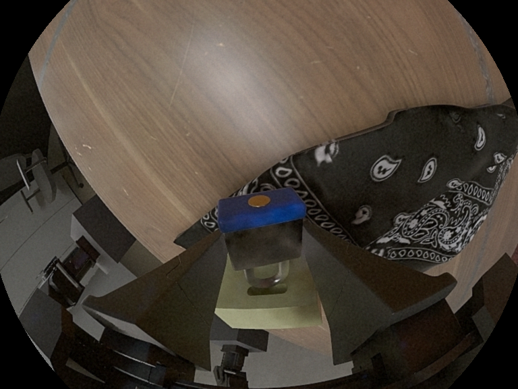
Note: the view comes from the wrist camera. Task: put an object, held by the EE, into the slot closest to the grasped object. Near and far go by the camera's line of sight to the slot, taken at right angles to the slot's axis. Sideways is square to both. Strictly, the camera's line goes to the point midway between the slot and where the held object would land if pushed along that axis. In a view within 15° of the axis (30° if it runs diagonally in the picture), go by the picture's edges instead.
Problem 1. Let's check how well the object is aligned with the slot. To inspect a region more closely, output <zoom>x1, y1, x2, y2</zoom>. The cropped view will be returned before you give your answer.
<zoom>160, 160, 320, 320</zoom>
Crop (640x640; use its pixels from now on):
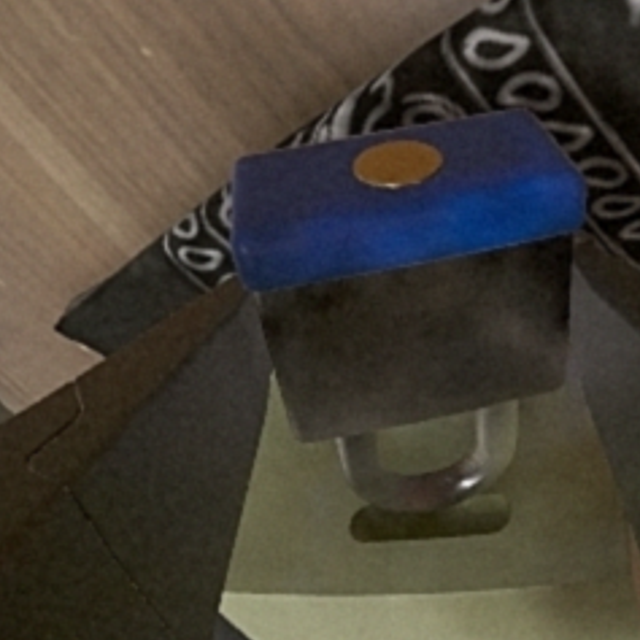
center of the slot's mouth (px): [428, 519]
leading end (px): [435, 501]
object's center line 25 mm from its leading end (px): [425, 413]
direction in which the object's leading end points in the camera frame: [0.10, 0.88, 0.46]
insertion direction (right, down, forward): [0.32, 0.84, 0.44]
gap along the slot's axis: 5.7 mm
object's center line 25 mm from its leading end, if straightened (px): [389, 419]
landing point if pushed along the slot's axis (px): [443, 517]
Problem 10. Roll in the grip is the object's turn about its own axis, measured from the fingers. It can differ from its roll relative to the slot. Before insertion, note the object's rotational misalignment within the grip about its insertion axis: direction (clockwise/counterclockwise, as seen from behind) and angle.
Counterclockwise, 10°
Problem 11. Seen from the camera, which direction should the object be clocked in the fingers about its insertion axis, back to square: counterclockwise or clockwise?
clockwise
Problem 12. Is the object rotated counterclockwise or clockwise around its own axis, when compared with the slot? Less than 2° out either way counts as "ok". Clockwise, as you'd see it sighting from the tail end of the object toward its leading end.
counterclockwise
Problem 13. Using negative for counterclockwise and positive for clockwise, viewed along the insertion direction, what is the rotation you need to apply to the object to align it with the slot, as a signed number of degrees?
+18°
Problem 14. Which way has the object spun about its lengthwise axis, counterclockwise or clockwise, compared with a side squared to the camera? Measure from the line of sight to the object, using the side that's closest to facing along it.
counterclockwise
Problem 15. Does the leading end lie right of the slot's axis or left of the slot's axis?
right
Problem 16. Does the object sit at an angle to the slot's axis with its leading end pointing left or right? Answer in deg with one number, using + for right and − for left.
-12
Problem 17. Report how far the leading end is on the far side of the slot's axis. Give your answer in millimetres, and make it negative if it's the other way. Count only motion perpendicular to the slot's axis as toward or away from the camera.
-1.4
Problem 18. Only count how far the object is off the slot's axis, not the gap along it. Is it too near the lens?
Yes
